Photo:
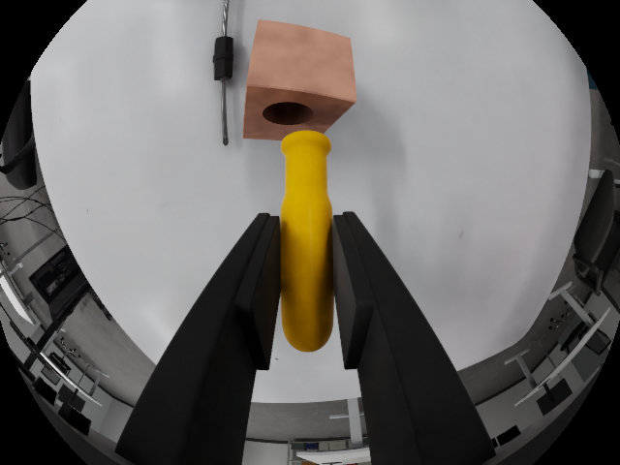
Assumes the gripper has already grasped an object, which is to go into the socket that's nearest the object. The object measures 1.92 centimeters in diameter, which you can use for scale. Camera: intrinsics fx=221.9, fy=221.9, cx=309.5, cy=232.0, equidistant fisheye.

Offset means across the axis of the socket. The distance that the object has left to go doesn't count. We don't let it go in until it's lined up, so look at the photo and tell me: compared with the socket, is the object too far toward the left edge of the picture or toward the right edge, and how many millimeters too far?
Toward the right edge, 7.3 mm

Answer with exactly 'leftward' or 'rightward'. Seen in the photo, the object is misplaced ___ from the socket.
rightward

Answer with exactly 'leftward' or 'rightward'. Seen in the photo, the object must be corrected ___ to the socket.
leftward

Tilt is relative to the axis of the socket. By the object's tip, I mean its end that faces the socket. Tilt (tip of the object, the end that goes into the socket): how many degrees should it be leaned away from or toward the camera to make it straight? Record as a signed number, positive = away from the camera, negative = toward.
-10°
